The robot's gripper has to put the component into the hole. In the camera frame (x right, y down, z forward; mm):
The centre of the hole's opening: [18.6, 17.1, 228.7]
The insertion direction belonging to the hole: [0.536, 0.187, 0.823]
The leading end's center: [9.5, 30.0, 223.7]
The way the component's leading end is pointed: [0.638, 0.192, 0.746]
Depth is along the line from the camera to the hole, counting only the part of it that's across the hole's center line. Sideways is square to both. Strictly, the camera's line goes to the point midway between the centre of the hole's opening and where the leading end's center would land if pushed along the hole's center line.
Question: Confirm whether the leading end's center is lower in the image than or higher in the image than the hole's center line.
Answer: lower
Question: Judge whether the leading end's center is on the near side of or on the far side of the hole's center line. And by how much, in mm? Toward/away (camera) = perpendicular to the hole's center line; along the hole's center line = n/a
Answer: far side, 3 mm
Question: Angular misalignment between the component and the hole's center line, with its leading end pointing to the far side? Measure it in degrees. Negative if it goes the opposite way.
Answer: -7
